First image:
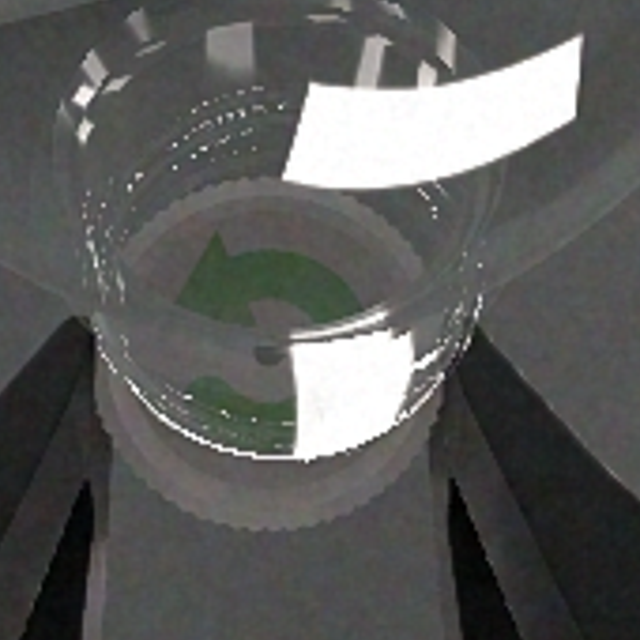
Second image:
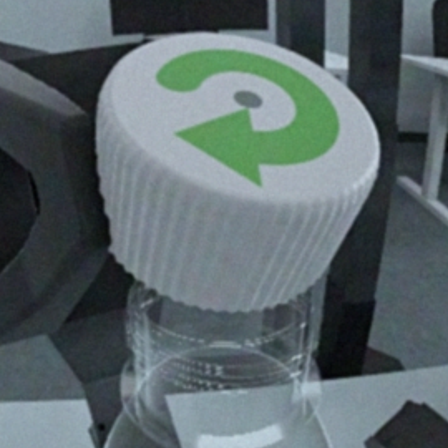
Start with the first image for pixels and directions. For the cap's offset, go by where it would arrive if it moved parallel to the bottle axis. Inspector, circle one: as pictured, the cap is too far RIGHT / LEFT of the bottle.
Left
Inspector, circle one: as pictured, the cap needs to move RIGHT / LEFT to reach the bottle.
Right
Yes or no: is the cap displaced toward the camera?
No
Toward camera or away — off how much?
1.6 mm away from the camera.
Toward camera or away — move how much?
1.6 mm toward the camera.
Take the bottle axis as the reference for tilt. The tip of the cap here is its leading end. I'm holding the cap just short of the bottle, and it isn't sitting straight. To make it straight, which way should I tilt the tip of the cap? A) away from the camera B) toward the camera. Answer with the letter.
A
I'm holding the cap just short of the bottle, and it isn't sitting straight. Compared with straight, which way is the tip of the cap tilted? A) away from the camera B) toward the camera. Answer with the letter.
B
